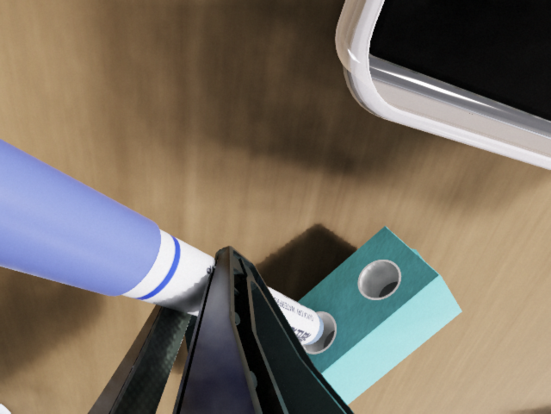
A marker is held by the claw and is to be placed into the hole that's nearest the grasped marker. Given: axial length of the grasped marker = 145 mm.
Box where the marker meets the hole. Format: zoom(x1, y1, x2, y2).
zoom(260, 290, 360, 390)
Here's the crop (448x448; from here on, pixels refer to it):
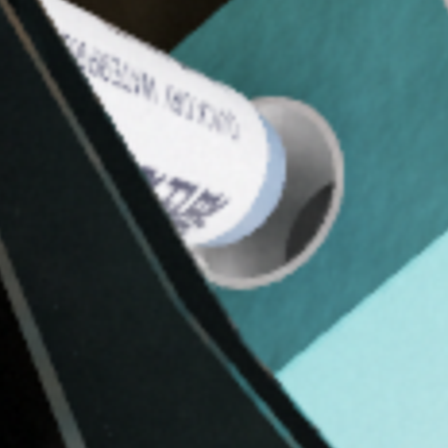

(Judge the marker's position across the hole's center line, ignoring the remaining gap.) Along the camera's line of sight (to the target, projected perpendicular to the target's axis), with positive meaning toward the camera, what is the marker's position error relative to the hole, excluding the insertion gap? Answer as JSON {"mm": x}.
{"mm": -2}

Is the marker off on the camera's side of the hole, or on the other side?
the other side

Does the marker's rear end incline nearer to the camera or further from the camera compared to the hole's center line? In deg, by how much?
9° nearer

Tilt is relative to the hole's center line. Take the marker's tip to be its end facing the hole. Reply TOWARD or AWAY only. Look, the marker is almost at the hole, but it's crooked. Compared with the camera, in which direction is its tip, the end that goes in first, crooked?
AWAY

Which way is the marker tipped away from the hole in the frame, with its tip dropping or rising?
rising

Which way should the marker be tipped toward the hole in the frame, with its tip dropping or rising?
dropping
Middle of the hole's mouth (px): (254, 189)
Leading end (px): (221, 174)
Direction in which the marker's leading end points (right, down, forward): [0.48, 0.43, 0.76]
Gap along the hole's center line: 4 mm
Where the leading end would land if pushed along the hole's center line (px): (238, 184)
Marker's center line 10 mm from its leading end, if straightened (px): (173, 146)
